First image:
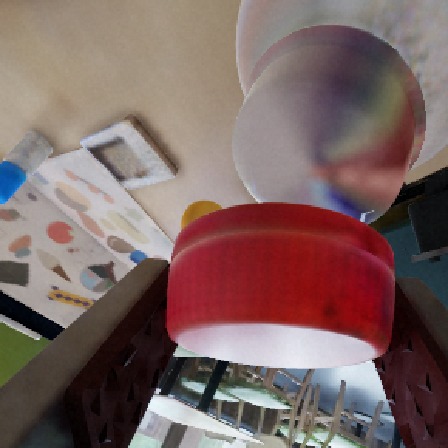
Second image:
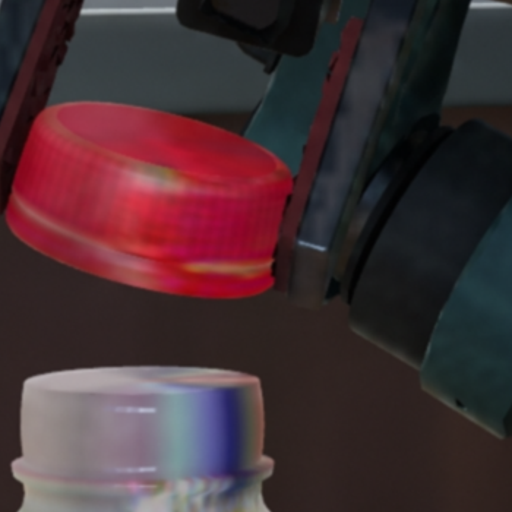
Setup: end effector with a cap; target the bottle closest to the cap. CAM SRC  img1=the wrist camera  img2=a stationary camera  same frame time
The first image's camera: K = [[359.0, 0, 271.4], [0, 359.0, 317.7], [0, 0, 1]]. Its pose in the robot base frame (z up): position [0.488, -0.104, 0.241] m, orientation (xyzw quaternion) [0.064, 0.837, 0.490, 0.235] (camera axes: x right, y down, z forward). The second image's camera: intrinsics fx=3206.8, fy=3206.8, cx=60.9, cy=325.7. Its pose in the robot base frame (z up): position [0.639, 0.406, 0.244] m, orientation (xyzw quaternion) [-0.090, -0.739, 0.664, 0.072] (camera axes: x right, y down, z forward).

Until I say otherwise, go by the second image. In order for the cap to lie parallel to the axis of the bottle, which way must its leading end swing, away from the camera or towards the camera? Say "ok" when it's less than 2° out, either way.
Towards

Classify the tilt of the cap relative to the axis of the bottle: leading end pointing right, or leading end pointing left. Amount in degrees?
Left, 14.0°

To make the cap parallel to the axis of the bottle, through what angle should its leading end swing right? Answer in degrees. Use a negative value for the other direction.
14.0

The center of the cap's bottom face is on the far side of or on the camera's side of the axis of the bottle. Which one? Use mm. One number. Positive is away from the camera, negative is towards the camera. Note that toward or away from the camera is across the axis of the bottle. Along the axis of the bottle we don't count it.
-5
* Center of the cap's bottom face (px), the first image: [282, 264]
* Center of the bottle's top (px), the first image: [312, 171]
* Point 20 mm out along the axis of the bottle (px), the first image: [281, 246]
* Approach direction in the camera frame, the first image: [0.33, -0.85, 0.41]
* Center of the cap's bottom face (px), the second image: [139, 249]
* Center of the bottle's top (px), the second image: [141, 380]
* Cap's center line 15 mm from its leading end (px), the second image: [163, 154]
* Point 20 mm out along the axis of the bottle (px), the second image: [140, 248]
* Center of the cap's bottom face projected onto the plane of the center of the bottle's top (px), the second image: [141, 385]
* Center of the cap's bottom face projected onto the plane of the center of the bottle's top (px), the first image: [312, 190]

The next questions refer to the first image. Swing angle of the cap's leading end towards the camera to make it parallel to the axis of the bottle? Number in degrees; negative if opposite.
-5.9

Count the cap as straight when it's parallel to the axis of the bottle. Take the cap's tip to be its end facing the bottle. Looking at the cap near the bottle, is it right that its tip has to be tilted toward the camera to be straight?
No
